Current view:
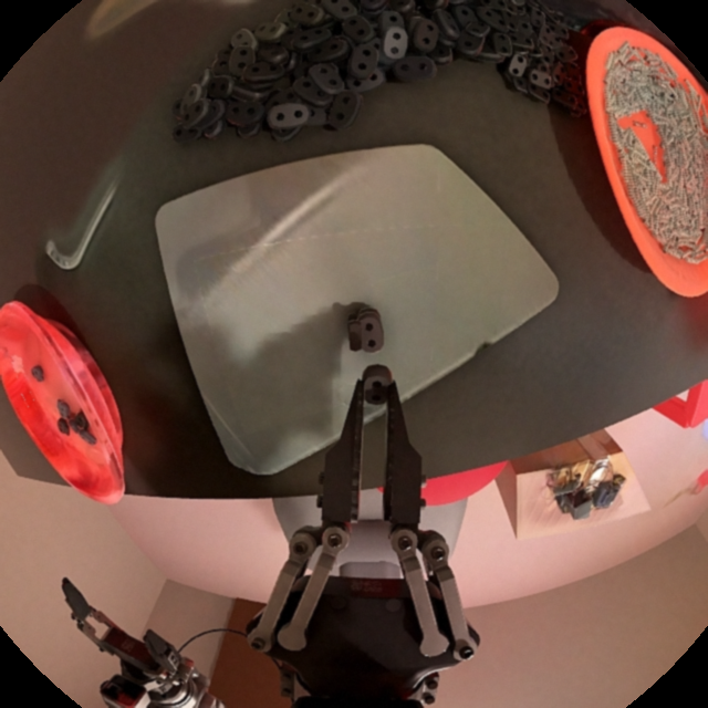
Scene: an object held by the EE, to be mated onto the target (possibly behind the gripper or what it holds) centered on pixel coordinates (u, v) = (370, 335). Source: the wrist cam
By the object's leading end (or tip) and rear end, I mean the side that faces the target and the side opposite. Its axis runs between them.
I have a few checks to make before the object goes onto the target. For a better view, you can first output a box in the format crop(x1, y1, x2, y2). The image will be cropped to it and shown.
crop(300, 290, 440, 430)
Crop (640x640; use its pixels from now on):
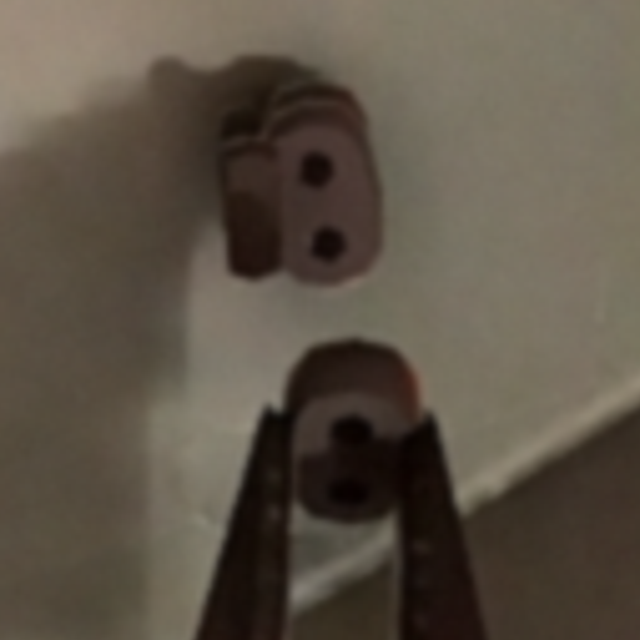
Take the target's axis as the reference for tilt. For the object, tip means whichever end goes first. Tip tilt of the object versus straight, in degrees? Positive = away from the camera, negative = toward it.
-19°
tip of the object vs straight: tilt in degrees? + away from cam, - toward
-19°
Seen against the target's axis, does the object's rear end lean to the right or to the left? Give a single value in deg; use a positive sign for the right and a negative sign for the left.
-1
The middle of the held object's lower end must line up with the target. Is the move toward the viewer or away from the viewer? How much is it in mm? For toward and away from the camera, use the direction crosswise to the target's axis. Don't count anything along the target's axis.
Toward, 12.1 mm
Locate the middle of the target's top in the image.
(321, 206)
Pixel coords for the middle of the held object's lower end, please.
(351, 407)
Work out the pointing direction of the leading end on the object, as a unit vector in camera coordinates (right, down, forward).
[0.07, -0.67, 0.74]
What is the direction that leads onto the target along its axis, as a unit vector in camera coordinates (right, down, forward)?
[0.06, -0.39, 0.92]
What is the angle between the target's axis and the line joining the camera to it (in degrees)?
20 degrees
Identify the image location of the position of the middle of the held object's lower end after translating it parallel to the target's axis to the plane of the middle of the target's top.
(349, 305)
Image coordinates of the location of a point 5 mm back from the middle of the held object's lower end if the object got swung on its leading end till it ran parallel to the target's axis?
(352, 432)
